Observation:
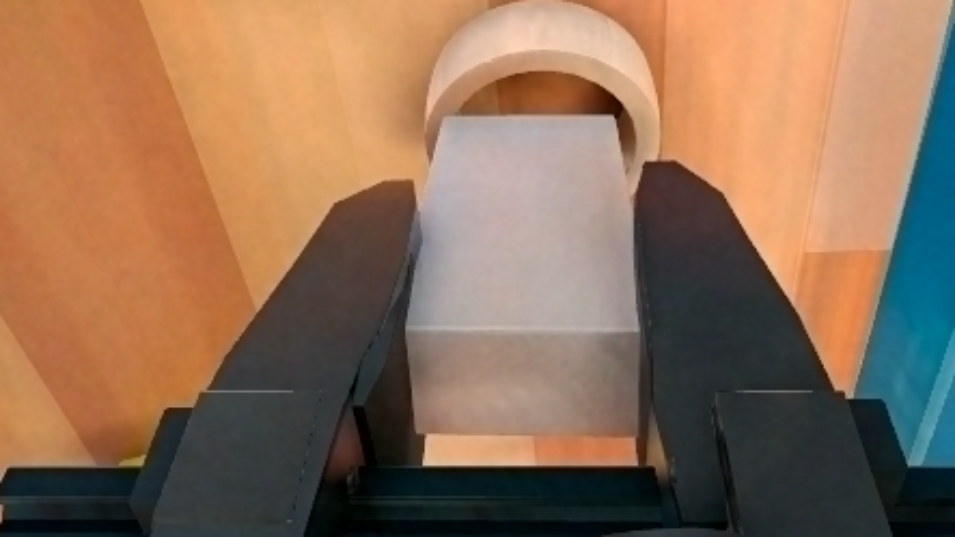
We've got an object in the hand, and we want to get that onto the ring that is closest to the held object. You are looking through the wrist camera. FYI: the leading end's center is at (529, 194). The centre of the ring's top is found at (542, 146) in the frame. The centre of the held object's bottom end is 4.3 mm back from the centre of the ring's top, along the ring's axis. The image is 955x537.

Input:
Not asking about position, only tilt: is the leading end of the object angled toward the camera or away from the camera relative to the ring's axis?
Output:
Away
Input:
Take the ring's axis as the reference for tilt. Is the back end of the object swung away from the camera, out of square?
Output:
No
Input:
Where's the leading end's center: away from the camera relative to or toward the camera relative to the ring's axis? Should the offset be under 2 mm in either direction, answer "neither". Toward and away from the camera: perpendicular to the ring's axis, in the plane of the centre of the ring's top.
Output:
Away
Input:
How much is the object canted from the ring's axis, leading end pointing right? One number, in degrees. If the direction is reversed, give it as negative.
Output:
1
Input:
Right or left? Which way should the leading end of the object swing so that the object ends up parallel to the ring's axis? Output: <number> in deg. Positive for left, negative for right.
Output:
1
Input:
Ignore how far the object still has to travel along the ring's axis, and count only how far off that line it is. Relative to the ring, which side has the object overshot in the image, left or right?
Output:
Left
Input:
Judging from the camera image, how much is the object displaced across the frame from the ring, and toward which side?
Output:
2 mm toward the left
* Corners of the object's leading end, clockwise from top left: (443, 114), (615, 113), (610, 269), (450, 268)
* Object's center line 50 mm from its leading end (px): (523, 401)
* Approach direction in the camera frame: [0.02, -0.60, 0.80]
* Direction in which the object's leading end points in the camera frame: [0.04, -0.36, 0.93]
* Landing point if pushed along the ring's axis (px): (529, 176)
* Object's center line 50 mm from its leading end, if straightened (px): (530, 477)
